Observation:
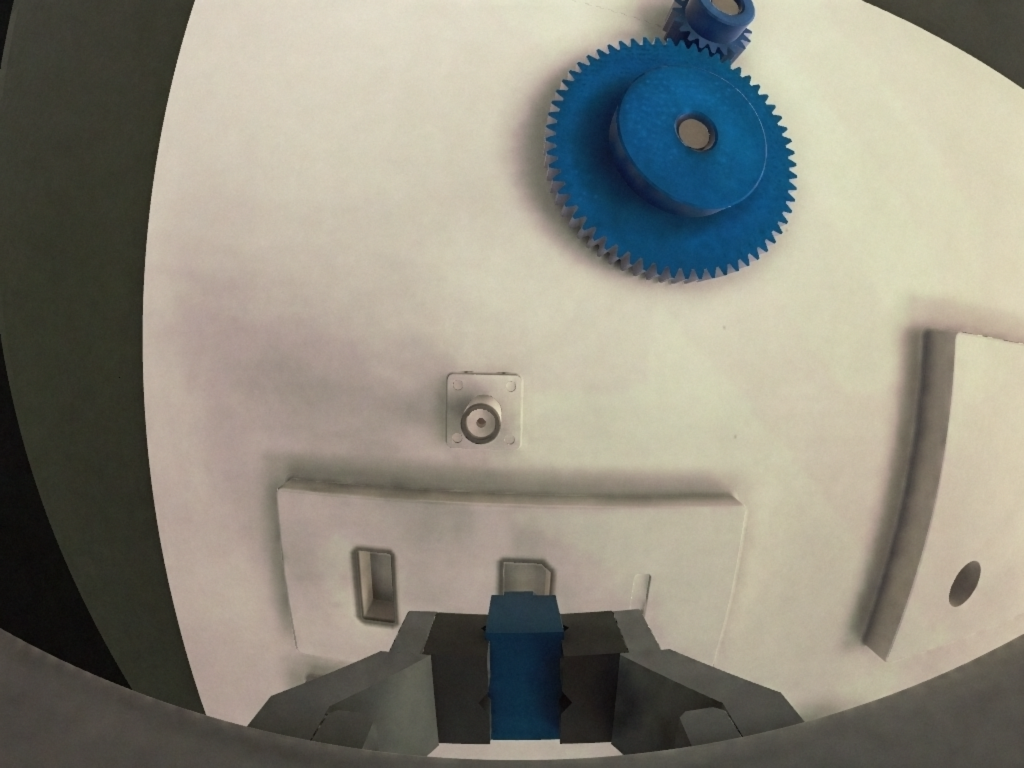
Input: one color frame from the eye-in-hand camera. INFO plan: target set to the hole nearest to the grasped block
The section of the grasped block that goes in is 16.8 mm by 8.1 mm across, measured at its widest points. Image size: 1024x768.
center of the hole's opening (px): (525, 598)
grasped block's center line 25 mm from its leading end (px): (526, 688)
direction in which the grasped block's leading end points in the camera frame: [0.01, 0.07, 1.00]
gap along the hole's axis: 19 mm
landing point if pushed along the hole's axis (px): (522, 583)
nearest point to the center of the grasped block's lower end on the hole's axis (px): (527, 644)
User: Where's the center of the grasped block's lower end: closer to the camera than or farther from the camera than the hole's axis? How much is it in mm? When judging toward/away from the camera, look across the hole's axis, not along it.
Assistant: closer, 4 mm
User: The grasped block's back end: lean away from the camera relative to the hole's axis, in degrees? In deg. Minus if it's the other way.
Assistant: -10
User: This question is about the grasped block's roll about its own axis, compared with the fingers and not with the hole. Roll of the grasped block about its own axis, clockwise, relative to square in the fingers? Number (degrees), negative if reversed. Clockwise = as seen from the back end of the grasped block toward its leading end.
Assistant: -1
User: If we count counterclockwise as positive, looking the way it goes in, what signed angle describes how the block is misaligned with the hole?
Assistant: 3°
